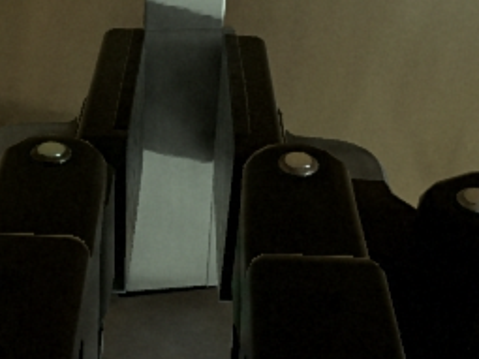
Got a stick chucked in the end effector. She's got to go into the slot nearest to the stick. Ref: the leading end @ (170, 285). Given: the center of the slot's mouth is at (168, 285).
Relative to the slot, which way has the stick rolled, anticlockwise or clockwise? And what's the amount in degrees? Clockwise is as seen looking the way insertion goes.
Clockwise, 2°

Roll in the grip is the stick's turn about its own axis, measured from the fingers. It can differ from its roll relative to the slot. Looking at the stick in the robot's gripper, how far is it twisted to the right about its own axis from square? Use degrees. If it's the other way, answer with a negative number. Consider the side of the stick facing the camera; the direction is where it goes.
+13

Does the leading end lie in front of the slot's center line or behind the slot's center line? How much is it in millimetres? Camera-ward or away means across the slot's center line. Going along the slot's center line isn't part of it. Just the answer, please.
In front, 4.5 mm

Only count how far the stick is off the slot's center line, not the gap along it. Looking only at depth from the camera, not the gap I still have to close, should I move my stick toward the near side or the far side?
Toward the far side.

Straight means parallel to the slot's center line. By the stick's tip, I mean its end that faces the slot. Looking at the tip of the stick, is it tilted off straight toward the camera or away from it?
Toward

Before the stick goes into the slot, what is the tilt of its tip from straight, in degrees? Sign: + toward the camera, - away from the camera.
+3°

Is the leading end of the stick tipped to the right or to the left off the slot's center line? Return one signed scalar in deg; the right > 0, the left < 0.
0

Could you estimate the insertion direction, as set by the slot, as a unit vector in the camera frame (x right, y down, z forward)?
[-0.05, 0.95, 0.32]

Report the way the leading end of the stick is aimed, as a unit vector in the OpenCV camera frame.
[-0.06, 0.96, 0.27]

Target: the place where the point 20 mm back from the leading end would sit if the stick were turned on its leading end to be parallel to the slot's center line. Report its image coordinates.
(175, 175)

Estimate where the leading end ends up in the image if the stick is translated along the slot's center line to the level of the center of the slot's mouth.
(169, 302)

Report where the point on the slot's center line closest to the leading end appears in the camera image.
(168, 268)

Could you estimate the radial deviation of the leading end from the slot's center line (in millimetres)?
4.5 mm
